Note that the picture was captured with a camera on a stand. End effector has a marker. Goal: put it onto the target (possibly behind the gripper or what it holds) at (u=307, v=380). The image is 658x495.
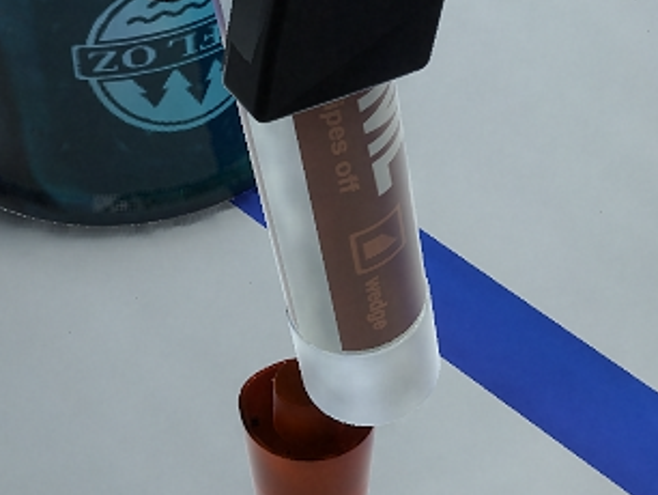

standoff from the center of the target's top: 5.1 mm
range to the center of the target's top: 28.7 cm
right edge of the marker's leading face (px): x=440, y=363
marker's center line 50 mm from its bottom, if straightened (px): x=370, y=76
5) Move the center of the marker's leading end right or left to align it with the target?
left
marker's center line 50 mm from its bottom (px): x=323, y=126
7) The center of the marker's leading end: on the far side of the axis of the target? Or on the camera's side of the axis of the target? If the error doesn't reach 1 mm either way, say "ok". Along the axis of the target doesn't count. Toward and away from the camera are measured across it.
camera's side
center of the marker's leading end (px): x=370, y=367
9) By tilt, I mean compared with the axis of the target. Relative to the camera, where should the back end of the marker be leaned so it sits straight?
Away from the camera
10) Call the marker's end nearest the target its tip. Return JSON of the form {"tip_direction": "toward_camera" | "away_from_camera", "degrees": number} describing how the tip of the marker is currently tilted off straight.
{"tip_direction": "away_from_camera", "degrees": 8}
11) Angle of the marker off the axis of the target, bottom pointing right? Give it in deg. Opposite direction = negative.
6
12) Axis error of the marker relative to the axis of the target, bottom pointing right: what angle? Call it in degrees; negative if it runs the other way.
6
